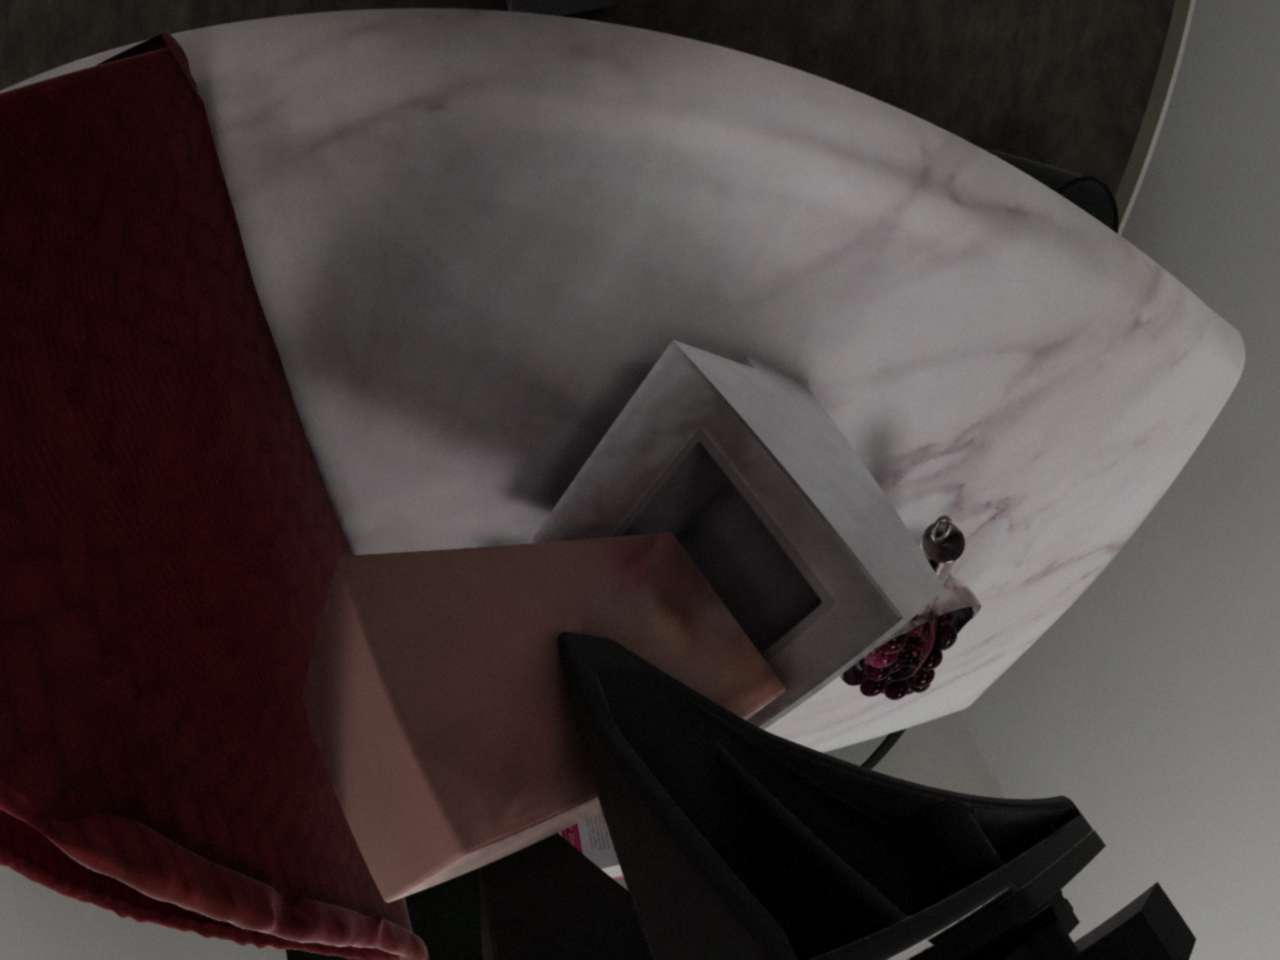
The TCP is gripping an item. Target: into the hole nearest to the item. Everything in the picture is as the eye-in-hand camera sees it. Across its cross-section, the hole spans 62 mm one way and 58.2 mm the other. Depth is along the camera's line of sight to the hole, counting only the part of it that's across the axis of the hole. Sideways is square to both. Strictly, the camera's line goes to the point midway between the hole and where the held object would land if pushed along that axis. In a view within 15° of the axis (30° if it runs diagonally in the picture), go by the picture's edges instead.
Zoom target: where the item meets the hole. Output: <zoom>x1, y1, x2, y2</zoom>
<zoom>310, 180, 1040, 910</zoom>
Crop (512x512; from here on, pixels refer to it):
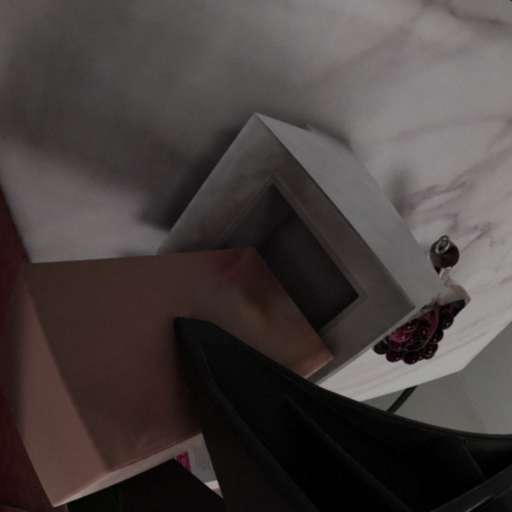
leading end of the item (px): (250, 339)
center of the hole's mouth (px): (266, 284)
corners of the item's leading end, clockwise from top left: (254, 245), (335, 356), (245, 420), (185, 324)
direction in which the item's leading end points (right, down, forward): [0.66, 0.01, 0.75]
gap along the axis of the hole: 1.0 mm
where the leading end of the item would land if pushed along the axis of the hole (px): (251, 339)
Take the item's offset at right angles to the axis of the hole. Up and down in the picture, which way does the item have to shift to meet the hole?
Up
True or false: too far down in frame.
True
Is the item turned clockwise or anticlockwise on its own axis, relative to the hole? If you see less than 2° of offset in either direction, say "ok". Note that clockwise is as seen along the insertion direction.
ok
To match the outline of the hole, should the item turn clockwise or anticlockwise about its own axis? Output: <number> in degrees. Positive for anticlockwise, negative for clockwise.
-0.9
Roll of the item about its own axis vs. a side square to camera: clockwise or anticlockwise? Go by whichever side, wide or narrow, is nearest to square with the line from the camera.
anticlockwise
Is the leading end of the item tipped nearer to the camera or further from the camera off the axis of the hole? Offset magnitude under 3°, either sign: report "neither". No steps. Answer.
neither
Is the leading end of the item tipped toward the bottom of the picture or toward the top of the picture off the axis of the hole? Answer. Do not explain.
up
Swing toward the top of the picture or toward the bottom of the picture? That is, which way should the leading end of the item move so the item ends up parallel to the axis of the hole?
down
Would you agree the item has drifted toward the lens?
No
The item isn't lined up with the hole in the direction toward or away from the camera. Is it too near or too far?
Too far
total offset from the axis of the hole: 26.3 mm
